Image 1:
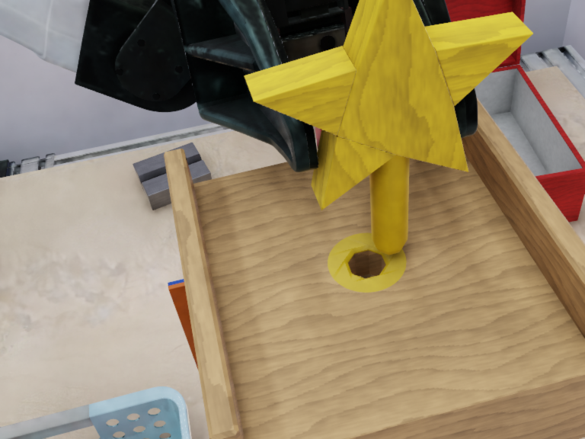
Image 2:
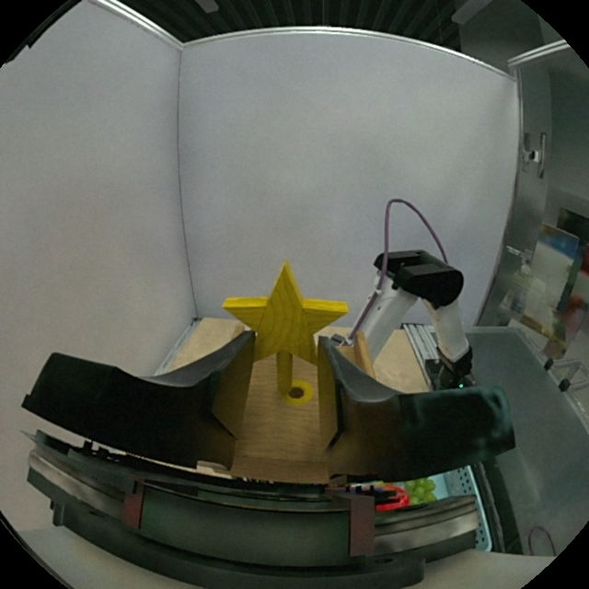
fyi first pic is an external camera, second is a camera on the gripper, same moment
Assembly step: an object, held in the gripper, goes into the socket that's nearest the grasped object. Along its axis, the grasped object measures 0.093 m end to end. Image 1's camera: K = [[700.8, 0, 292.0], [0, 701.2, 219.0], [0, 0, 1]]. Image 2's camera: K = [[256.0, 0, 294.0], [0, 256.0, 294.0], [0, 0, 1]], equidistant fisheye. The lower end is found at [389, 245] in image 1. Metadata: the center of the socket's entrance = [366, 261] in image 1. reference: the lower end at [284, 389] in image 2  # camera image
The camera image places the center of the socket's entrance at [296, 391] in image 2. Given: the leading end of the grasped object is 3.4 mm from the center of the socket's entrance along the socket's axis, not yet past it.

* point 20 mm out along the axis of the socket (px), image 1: [364, 215]
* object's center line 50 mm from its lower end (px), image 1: [388, 114]
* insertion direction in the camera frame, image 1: [0.10, 0.70, 0.71]
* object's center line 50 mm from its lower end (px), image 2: [284, 331]
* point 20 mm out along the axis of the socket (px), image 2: [296, 372]
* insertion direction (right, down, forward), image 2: [-0.02, 0.88, 0.47]
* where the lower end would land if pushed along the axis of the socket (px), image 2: [284, 392]
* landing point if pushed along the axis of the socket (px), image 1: [389, 252]
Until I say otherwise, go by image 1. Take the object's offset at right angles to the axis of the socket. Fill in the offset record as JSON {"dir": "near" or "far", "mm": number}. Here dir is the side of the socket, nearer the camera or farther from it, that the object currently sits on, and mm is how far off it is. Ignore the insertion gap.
{"dir": "far", "mm": 3.6}
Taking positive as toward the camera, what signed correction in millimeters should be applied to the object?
+3.6 mm
